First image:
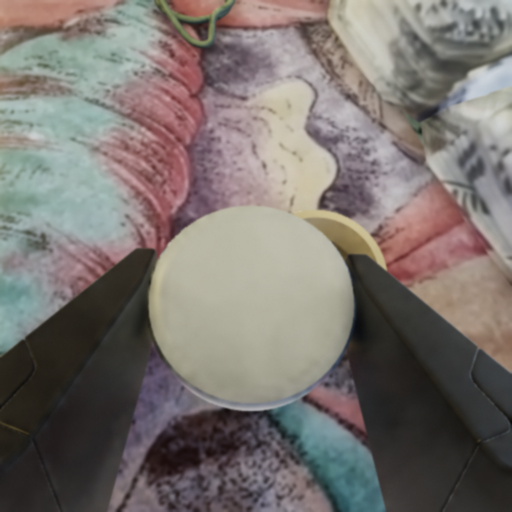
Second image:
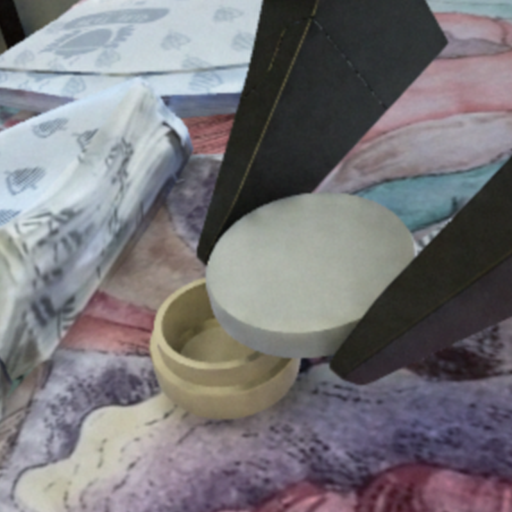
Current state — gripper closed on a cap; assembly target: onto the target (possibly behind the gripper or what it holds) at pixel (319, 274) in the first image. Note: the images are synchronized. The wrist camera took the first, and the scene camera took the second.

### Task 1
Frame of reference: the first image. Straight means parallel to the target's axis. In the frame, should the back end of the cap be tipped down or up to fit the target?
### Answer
down
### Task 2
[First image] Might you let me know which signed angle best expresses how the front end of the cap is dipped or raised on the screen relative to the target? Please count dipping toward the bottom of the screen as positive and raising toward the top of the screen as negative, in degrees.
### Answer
+7°
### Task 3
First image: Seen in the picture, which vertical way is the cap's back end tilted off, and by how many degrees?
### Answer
Up, 7°
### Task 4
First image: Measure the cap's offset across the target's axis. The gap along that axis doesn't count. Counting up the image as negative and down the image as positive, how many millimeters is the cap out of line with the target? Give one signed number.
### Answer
+11.0 mm
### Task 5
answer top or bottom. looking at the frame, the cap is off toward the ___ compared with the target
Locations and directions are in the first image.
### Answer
bottom
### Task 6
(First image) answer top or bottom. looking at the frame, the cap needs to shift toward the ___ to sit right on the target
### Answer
top
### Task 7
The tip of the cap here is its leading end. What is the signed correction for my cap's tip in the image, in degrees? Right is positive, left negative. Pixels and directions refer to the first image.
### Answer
-2°
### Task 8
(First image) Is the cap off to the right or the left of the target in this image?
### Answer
The left
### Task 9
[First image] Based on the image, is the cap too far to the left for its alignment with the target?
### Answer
Yes
